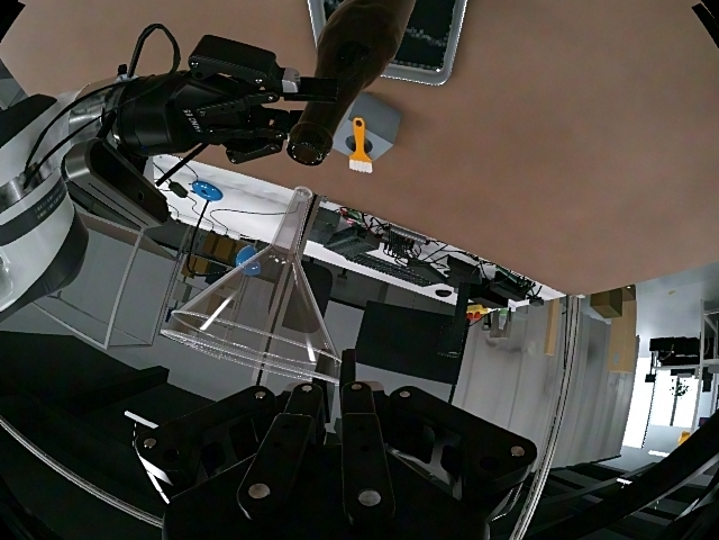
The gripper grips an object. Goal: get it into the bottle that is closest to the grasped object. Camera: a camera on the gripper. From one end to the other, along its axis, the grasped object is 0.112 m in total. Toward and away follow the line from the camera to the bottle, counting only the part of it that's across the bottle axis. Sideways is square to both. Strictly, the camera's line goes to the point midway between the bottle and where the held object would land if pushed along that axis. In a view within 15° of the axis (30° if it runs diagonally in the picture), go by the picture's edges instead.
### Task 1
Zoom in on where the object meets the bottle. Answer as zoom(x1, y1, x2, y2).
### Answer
zoom(260, 100, 410, 250)
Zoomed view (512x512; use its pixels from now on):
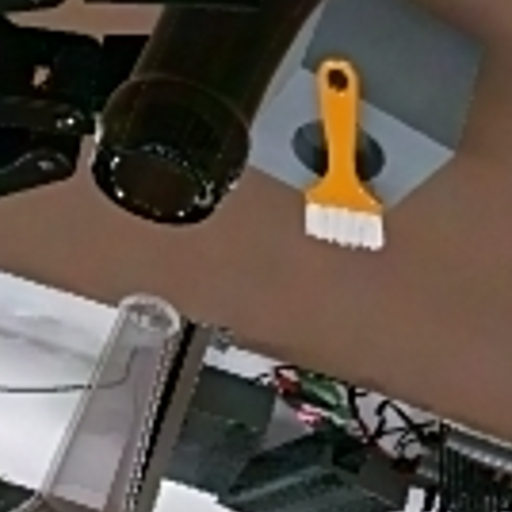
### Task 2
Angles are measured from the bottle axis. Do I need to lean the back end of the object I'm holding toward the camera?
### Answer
No.
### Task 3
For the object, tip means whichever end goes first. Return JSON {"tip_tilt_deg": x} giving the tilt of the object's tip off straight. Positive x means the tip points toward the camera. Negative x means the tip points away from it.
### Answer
{"tip_tilt_deg": -10}
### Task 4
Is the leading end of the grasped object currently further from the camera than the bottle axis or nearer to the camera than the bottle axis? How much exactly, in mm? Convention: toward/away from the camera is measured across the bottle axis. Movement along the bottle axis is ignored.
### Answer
Nearer, 5.6 mm
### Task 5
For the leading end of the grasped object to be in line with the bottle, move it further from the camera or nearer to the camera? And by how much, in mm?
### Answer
Further, 5.6 mm
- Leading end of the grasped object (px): (150, 313)
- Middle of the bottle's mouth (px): (153, 186)
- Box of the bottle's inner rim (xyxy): [108, 155, 199, 215]
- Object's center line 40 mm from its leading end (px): (87, 492)
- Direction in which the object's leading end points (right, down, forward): [0.18, -0.89, 0.41]
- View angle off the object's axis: 54°
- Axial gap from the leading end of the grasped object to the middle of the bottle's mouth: 30.9 mm
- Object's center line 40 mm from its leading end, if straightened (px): (81, 504)
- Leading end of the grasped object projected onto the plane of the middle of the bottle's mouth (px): (199, 188)
